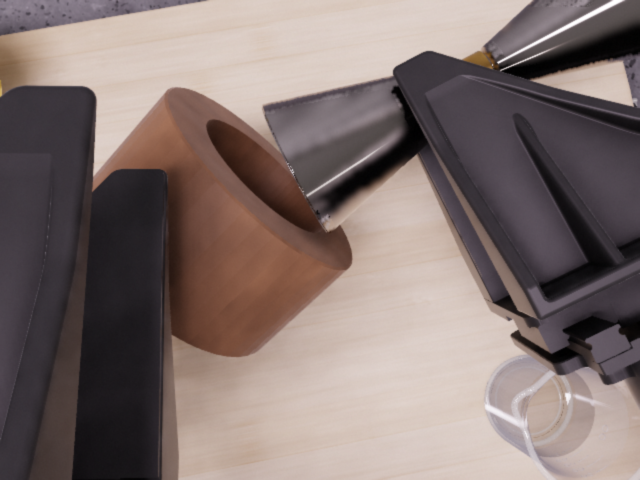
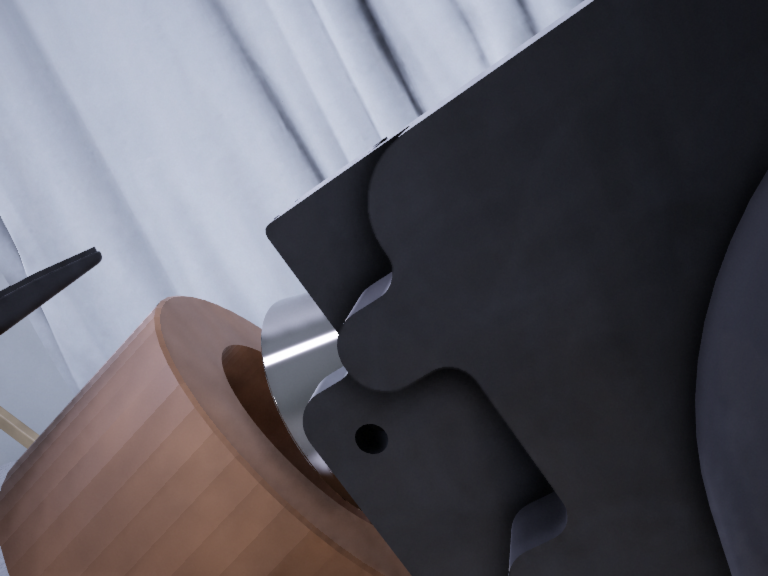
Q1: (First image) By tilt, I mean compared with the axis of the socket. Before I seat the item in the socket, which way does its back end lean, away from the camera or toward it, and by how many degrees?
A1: Away from the camera, by 8.2 degrees.
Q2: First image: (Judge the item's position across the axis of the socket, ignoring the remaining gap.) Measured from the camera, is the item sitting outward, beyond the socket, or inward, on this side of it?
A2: Inward
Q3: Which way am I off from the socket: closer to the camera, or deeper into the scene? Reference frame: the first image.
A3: Closer to the camera.
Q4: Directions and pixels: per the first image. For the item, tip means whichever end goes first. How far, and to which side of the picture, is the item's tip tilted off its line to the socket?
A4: 17.7° to the left
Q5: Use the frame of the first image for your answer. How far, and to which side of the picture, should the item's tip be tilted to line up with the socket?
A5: 17.7° to the right
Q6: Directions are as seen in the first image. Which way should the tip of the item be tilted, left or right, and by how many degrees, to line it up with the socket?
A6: Right, 17.7 degrees
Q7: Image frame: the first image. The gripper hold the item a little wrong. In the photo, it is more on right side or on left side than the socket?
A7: Right side
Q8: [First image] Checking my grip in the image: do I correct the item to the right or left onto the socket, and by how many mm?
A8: Left, 5 mm
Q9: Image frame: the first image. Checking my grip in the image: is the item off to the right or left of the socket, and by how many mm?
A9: Right, 5 mm
